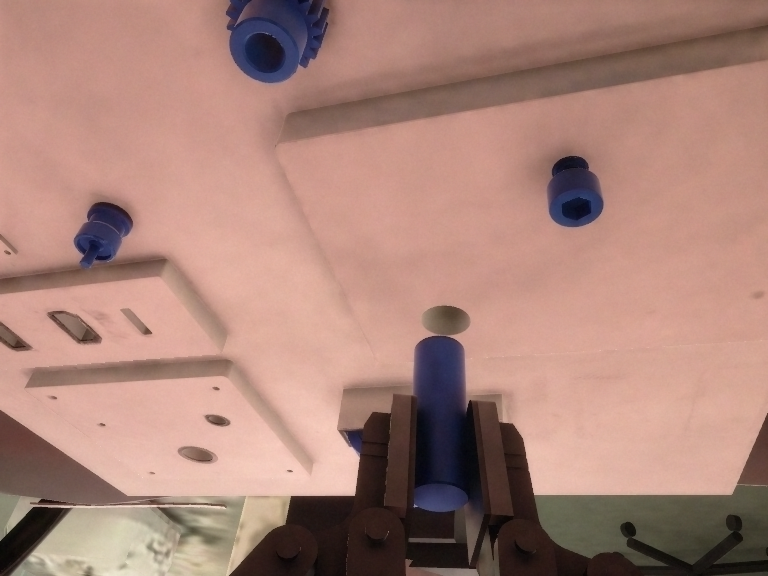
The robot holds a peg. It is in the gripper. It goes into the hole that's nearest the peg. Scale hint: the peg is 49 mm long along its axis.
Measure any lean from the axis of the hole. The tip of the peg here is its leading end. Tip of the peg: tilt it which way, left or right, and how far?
2° to the right
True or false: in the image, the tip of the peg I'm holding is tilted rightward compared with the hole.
False
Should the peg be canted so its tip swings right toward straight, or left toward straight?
Right
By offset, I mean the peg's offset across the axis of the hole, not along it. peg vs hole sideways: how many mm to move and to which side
1.6 mm, right
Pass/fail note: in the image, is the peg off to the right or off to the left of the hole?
Off to the left
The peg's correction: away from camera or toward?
Away from the camera.
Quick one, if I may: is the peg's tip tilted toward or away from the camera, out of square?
Away
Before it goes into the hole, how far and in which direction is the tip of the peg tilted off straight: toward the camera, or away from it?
6° away from the camera
